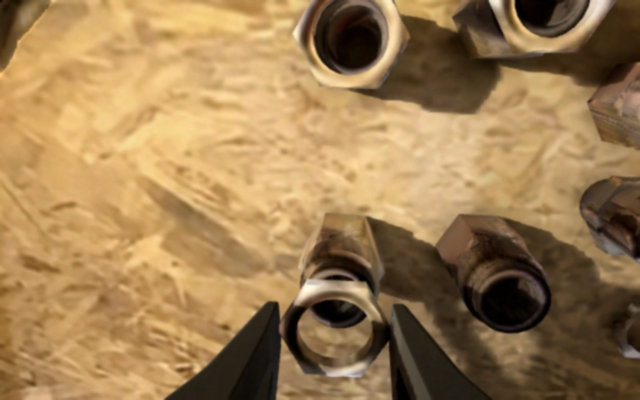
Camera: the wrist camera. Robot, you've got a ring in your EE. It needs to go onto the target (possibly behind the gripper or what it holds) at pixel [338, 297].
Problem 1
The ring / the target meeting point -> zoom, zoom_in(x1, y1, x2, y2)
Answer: zoom_in(230, 190, 440, 400)
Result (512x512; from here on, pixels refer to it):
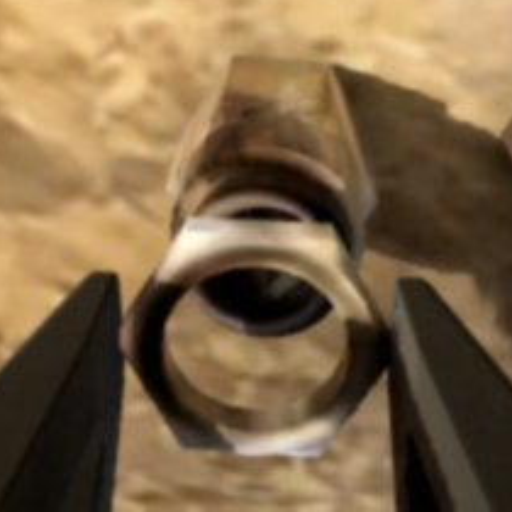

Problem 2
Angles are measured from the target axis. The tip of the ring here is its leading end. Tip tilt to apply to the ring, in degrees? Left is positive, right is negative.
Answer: -2°

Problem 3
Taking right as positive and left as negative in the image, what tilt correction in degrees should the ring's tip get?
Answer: 2°

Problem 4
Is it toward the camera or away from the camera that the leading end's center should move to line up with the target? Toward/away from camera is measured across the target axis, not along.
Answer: away

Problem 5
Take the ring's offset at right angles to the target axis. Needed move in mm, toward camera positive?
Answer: -1.9 mm
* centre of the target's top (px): [264, 261]
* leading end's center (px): [255, 330]
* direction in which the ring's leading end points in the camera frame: [0.05, -0.26, 0.97]

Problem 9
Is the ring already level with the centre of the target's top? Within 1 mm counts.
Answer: no
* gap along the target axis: 18.7 mm
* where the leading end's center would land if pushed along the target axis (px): [263, 247]
